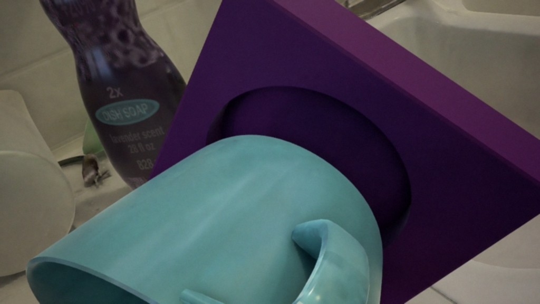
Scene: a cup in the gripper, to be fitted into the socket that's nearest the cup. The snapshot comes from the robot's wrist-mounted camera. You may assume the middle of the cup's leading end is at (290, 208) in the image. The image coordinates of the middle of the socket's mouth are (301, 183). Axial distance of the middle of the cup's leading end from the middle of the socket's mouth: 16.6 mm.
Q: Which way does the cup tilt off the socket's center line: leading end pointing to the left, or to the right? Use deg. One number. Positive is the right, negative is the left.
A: 3

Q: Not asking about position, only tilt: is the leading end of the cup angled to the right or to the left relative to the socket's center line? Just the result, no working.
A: right

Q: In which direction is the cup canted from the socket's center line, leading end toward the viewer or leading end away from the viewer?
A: toward

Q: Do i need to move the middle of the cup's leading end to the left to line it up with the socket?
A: yes

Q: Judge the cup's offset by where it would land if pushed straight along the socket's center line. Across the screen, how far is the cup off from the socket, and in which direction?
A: 0.8 mm to the right

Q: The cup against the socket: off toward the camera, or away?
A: toward the camera

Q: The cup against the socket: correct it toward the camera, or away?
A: away

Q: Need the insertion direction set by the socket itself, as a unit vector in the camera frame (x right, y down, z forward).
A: [0.39, -0.56, 0.73]

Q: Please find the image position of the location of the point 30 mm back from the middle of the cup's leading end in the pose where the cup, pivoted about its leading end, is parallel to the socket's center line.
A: (253, 274)

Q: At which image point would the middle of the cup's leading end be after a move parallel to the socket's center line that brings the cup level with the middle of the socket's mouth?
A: (306, 178)
